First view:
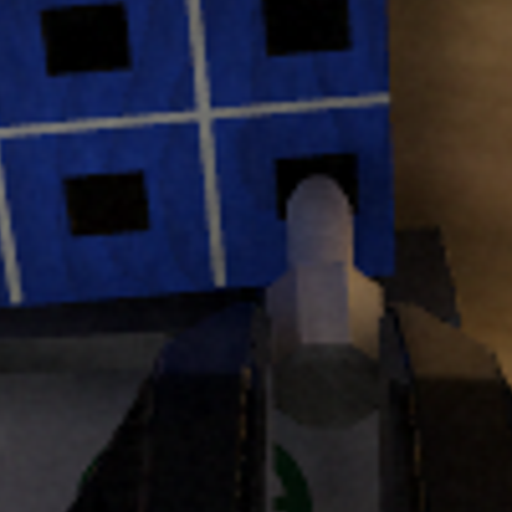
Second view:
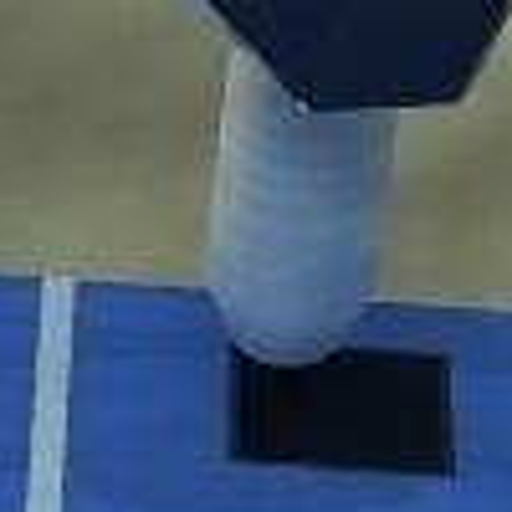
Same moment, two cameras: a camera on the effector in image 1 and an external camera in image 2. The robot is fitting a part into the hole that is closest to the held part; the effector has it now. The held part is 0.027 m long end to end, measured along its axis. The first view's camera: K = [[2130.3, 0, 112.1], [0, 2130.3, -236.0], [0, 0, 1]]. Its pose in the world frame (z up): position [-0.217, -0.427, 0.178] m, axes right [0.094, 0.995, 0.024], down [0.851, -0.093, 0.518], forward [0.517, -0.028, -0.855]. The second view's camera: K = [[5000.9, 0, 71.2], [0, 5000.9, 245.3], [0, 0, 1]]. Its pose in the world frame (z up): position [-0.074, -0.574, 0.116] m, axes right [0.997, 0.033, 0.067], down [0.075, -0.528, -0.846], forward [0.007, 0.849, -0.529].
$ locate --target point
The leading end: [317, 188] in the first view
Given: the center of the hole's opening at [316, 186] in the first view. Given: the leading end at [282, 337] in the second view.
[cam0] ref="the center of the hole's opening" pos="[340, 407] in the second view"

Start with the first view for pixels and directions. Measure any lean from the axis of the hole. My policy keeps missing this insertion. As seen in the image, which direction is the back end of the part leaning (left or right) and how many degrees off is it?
Left, 4 degrees
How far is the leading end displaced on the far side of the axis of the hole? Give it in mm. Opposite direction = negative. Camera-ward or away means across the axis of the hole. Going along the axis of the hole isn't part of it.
-2
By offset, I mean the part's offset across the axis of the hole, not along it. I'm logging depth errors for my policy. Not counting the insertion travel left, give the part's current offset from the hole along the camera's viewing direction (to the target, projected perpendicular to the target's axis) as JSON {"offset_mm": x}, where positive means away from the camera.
{"offset_mm": -2}
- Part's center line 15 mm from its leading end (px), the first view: [322, 297]
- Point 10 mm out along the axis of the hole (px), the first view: [327, 254]
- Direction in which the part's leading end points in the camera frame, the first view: [0.05, -0.53, 0.85]
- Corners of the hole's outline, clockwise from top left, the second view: [237, 343], [440, 358], [446, 473], [236, 457]
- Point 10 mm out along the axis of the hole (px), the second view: [366, 183]
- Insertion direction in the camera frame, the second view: [-0.07, 0.85, 0.53]
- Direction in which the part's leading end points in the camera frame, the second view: [-0.08, 0.81, 0.59]
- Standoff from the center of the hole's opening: 3 mm
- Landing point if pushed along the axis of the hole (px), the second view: [275, 404]
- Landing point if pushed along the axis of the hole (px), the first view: [314, 168]
